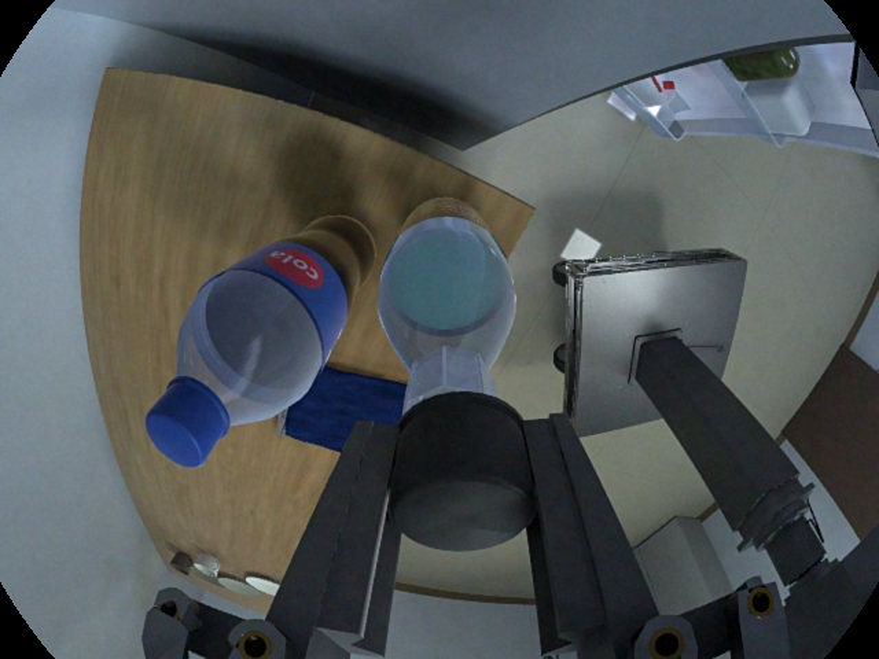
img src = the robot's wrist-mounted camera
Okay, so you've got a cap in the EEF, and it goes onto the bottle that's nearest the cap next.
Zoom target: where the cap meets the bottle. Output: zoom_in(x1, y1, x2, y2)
zoom_in(300, 280, 570, 550)
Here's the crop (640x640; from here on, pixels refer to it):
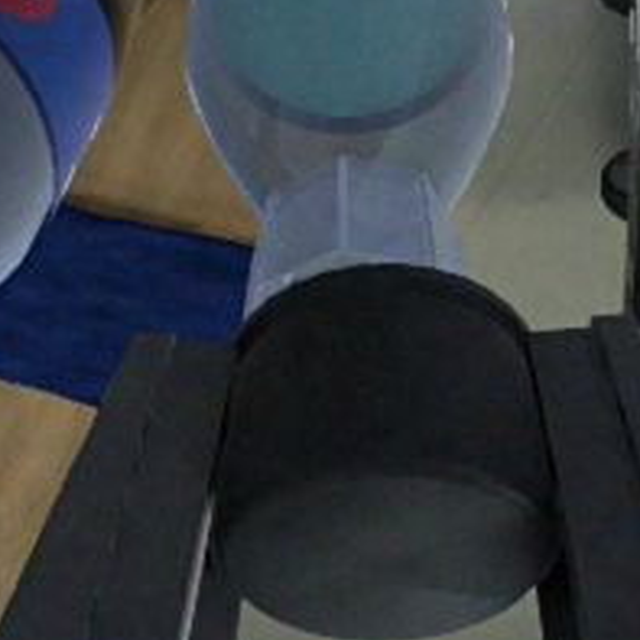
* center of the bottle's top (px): [356, 344]
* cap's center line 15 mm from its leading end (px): [385, 487]
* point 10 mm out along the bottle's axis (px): [358, 399]
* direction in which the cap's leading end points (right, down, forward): [0.02, -0.45, 0.89]
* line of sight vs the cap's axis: 45.8°
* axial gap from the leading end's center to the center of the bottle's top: 10.0 mm
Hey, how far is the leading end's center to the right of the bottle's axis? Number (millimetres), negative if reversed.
2.9
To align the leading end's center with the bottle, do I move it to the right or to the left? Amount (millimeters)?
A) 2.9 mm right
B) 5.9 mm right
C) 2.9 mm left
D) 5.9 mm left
C
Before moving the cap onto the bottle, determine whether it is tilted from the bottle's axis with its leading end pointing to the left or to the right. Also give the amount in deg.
right, 1.1°
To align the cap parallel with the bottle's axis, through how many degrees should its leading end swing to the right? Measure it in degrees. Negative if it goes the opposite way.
-1.1
